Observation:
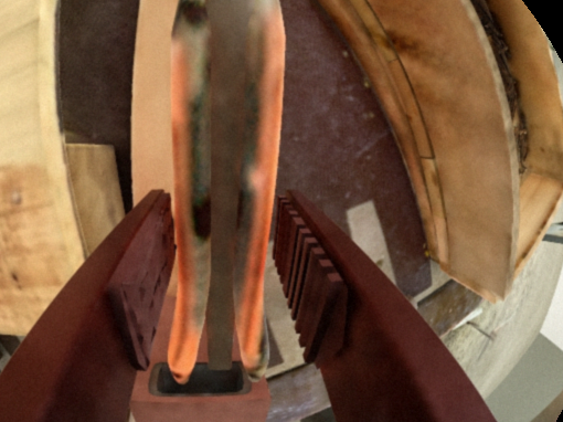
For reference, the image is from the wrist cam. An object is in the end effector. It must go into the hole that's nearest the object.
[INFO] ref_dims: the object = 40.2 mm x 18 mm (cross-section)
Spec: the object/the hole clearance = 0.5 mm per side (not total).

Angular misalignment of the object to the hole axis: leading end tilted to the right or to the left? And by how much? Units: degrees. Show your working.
Leading end at [218, 366]
50 mm back along its center line: [220, 285]
If it were straight, that would be at [221, 263]
The difference has a component of 2.4 px to the left
At about 3.11 px/mm, that's 2.4 / 3.11 = 0.8 mm
Its tail end leans asin(0.8 / 50) = 1° that way, so its leading end points to the right
=> 1 degree right

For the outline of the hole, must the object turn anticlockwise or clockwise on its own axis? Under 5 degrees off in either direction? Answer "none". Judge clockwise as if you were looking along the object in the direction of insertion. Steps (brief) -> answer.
Across its leading end, its midline runs from [175, 365] to [261, 364]
Matched to the hole, that would run from [175, 367] to [260, 362]
So it's rolled about 2° clockwise
=> none

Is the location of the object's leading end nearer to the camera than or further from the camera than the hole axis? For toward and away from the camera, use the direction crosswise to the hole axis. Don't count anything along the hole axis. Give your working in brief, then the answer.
Leading end at [218, 366], hole at [200, 378]
Gap along the axis ≈ 12.3 mm
Pushed straight in, it lands at [218, 383]
Its miss has a component of 4.7 px nearer to the camera
Scale that way ≈ 1.56 px/mm
Offset = 4.7 / 1.56 = 3.0 mm
=> nearer

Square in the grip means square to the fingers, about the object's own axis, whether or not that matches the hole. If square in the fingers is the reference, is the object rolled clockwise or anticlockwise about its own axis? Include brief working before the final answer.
Across its leading end, its midline runs from [175, 365] to [261, 364]
Square in the fingers, that would run from [175, 364] to [261, 365]
So it's rolled about 2° anticlockwise
=> anticlockwise

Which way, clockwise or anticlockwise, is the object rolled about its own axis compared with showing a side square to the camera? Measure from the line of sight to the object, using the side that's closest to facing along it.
anticlockwise

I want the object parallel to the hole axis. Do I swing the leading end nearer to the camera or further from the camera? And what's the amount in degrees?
14 degrees nearer

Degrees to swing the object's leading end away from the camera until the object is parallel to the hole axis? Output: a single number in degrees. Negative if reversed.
-14
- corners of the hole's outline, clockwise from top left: [159, 364], [240, 363], [246, 391], [155, 393]
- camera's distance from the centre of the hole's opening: 13.1 cm
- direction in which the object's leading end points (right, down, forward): [-0.03, 0.84, 0.54]
